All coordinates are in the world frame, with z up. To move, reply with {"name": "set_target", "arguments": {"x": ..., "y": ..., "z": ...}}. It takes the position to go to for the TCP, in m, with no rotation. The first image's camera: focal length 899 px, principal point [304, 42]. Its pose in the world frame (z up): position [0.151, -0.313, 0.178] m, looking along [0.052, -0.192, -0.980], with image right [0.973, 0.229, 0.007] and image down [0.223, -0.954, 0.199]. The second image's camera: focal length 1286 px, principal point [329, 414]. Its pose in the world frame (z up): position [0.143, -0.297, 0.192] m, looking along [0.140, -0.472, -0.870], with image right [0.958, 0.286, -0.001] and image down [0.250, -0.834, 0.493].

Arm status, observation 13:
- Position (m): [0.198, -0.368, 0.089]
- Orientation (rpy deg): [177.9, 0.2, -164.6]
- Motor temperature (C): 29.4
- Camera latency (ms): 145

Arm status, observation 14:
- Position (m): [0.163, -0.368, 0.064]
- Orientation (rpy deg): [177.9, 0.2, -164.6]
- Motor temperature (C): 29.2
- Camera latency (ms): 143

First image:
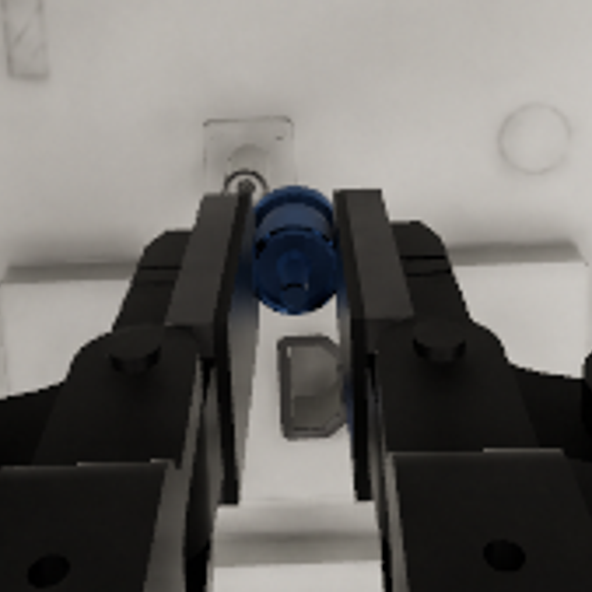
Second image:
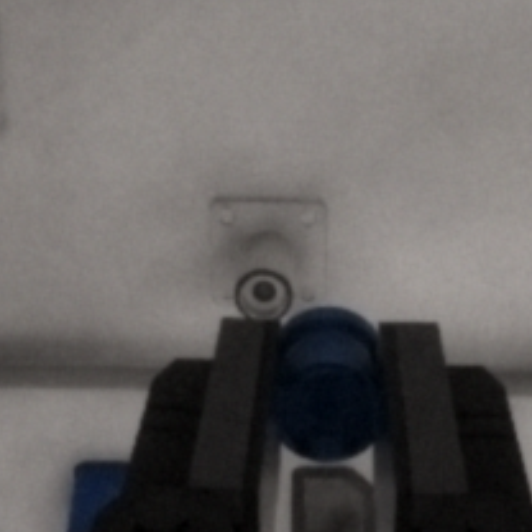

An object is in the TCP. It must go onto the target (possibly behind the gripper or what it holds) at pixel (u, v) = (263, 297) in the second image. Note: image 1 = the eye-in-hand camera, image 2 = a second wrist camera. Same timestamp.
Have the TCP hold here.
{"name": "set_target", "arguments": {"x": 0.163, "y": -0.368, "z": 0.064}}
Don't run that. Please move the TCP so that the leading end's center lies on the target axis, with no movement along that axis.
{"name": "set_target", "arguments": {"x": 0.155, "y": -0.374, "z": 0.064}}
